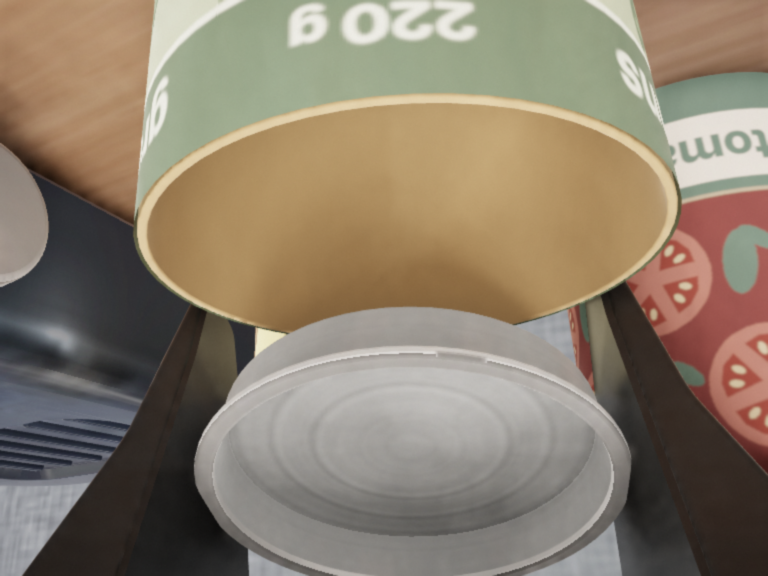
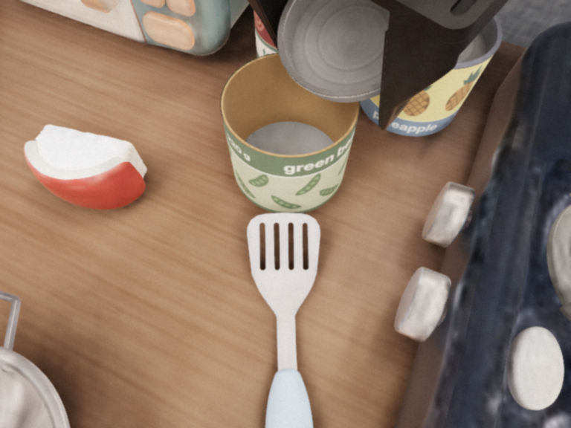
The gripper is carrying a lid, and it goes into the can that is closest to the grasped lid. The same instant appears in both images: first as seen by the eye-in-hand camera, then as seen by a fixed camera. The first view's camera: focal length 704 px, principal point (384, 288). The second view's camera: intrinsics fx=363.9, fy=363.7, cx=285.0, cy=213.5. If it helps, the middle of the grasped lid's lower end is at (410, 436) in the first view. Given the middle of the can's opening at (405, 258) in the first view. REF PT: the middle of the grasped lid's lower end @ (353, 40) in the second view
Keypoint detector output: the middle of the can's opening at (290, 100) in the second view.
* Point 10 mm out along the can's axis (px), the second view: (290, 83)
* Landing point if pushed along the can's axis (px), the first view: (405, 346)
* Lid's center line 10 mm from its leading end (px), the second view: (350, 25)
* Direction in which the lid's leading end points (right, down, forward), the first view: [0.02, -0.68, 0.73]
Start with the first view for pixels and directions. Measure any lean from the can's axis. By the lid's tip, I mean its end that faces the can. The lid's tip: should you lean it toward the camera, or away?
toward
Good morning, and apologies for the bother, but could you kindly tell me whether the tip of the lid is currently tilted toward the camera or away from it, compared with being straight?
Away
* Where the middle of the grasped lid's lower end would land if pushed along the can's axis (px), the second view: (347, 67)
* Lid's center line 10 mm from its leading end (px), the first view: (410, 492)
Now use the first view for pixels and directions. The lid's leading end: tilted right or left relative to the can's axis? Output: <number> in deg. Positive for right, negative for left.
+2
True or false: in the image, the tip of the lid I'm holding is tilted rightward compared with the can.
True
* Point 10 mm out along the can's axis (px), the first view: (410, 336)
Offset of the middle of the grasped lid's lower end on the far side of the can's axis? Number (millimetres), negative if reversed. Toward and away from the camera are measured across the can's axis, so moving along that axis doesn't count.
+35
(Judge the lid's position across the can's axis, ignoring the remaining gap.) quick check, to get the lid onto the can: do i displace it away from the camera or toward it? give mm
toward the camera, 35 mm
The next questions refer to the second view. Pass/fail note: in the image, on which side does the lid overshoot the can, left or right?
Right
